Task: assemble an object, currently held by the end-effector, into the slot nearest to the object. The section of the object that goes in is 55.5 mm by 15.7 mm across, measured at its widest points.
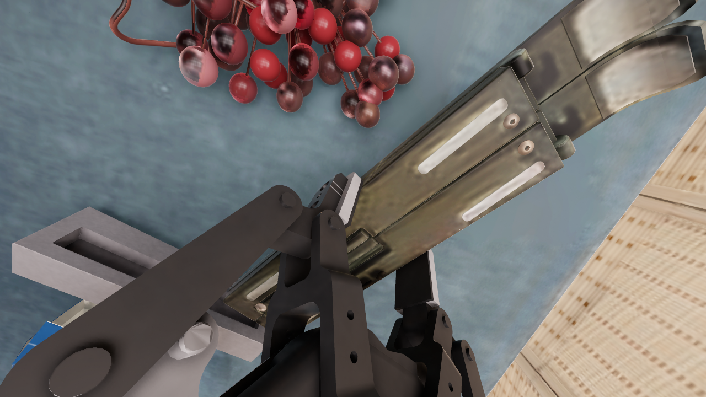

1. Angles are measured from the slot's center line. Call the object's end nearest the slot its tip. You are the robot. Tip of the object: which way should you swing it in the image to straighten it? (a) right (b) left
a

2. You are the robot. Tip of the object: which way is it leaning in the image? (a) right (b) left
b

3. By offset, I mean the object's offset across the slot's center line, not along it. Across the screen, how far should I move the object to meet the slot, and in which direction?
22 mm to the left

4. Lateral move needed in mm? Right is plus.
-22 mm

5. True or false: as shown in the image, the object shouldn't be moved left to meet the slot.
False

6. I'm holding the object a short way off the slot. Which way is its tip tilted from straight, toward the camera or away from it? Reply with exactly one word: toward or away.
toward

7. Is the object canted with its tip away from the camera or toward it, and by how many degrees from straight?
Tip toward the camera, 3°

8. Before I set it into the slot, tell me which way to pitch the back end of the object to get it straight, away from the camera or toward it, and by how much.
Toward the camera by 3°
